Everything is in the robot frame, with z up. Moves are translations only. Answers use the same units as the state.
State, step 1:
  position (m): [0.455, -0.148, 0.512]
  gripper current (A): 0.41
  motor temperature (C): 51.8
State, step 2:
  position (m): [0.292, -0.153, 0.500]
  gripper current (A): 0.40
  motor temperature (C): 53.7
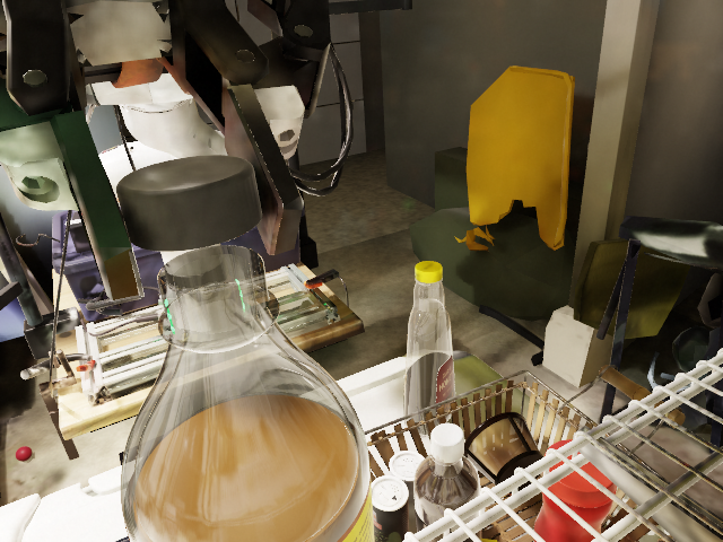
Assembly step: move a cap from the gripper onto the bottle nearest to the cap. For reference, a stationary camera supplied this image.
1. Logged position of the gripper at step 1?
[0.455, -0.148, 0.512]
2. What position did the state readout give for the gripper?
[0.292, -0.153, 0.500]
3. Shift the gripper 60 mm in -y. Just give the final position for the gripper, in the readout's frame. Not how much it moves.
[0.292, -0.213, 0.500]
